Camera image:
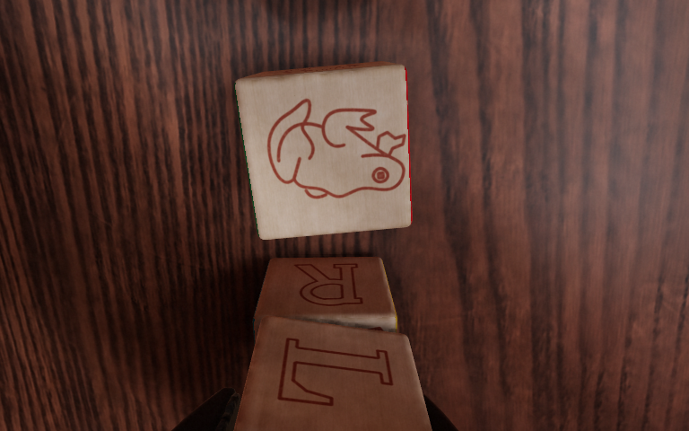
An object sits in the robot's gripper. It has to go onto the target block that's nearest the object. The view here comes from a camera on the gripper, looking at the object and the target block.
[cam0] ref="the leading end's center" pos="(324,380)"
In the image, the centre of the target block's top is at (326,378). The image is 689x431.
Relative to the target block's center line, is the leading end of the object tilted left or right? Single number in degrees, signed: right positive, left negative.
0

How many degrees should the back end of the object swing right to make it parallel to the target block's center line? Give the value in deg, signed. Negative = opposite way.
0

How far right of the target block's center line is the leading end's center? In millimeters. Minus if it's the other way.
-0.2

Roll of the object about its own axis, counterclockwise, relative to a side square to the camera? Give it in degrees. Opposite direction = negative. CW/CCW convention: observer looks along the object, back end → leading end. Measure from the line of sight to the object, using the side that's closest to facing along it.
-8

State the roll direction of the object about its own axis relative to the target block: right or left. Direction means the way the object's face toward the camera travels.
right

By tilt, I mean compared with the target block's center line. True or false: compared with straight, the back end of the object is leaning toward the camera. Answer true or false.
false

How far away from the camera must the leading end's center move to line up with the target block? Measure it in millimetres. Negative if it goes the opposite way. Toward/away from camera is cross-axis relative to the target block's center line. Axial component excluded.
-0.1

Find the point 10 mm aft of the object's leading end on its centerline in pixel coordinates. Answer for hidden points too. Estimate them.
(324,417)

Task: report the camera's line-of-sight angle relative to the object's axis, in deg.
41 degrees

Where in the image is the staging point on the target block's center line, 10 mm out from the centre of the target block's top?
(325,413)

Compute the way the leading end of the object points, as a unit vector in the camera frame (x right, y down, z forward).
[-0.03, -0.36, 0.93]

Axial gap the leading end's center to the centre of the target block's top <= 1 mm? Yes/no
yes

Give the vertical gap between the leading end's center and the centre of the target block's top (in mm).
0.4 mm

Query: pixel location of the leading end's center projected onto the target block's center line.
(326,380)

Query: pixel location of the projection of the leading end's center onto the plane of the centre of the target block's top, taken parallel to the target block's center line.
(324,379)
